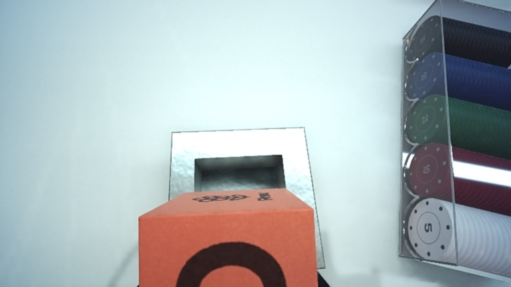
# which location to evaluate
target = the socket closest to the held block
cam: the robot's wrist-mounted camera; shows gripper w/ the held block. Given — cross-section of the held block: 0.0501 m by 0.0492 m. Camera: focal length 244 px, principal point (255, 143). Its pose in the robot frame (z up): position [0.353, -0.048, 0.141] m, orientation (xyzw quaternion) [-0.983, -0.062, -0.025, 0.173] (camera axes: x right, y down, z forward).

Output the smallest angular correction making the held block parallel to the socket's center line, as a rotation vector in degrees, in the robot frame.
[-16, 0, 0]

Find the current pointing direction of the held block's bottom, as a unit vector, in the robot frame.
[0.00, 0.28, -0.96]

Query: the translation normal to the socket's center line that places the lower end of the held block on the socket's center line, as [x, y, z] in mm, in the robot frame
[-0.7, 21.1, 0.0]

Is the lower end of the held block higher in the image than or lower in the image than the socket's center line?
lower

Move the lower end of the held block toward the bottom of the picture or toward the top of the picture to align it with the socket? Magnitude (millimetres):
21 mm up

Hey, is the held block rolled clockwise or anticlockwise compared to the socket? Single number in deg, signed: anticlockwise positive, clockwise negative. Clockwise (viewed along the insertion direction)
-1

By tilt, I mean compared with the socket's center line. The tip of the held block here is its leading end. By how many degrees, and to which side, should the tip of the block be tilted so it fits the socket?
2° to the left

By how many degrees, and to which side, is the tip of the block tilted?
2° to the right

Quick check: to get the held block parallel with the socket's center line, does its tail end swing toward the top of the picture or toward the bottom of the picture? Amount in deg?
16° up

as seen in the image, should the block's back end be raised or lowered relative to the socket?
it should be raised.

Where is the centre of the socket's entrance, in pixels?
(241, 200)

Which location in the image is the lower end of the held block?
(237, 241)

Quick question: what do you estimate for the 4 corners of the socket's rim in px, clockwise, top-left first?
(194, 158), (282, 154), (292, 245), (193, 253)

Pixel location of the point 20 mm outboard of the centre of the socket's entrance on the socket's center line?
(241, 195)

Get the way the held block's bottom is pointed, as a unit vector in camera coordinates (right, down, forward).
[-0.03, 0.07, 1.00]

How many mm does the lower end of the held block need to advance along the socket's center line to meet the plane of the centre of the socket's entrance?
Hard to tell when looking along the axis: roughly 5 to 20 mm. A look from the side would settle it.

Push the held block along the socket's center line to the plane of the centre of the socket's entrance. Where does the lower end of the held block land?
(237, 240)
